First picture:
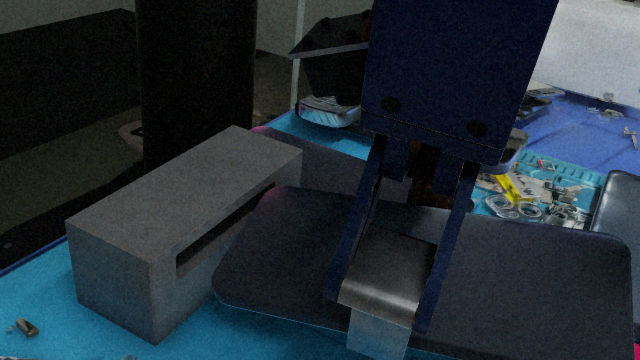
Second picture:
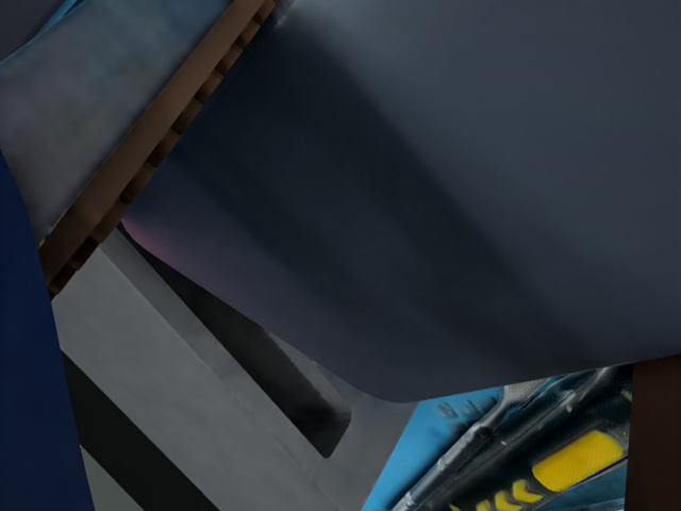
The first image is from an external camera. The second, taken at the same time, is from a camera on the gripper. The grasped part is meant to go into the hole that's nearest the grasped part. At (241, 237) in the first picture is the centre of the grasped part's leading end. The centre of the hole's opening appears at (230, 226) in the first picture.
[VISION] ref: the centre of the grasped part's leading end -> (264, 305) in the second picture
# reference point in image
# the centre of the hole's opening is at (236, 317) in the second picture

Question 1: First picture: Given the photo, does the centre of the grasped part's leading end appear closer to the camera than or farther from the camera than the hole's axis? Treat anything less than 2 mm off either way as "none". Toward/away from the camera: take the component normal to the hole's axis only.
none
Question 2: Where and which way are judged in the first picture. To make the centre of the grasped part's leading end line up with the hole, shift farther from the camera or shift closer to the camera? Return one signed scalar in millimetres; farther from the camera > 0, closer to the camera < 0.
-1
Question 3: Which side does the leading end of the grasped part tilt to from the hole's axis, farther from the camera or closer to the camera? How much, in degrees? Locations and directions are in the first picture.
Closer, 0.2°
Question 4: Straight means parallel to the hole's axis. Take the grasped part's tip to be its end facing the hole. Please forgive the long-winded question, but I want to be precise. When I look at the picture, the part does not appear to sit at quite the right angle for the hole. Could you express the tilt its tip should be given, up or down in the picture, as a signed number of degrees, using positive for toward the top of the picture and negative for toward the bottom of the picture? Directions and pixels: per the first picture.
+11.9°
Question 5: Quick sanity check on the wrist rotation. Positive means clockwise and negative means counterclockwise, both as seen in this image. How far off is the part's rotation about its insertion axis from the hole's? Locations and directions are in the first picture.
-12.1°
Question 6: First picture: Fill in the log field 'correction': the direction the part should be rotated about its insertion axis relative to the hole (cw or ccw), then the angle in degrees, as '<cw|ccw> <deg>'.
cw 12.1
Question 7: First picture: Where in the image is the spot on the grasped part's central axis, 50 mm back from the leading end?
(339, 255)
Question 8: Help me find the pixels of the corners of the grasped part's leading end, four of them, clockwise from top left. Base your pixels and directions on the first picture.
(266, 188), (269, 202), (212, 294), (207, 279)
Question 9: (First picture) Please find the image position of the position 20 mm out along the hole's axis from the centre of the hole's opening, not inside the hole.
(265, 241)
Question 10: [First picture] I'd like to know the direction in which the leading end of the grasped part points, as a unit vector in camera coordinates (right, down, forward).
[-0.93, -0.13, 0.34]
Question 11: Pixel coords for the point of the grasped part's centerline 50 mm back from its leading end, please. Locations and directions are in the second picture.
(389, 239)
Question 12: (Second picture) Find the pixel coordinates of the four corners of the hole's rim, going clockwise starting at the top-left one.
(92, 200), (139, 161), (356, 413), (327, 461)
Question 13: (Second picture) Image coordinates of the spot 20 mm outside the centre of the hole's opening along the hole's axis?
(291, 297)
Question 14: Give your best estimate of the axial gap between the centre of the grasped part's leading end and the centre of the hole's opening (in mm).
7 mm
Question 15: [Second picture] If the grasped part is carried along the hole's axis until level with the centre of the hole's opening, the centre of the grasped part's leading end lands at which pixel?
(246, 312)
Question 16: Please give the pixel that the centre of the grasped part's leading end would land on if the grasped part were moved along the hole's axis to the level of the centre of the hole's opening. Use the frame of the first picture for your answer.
(229, 232)
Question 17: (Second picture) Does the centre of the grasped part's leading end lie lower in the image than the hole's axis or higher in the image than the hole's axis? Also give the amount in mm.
0 mm
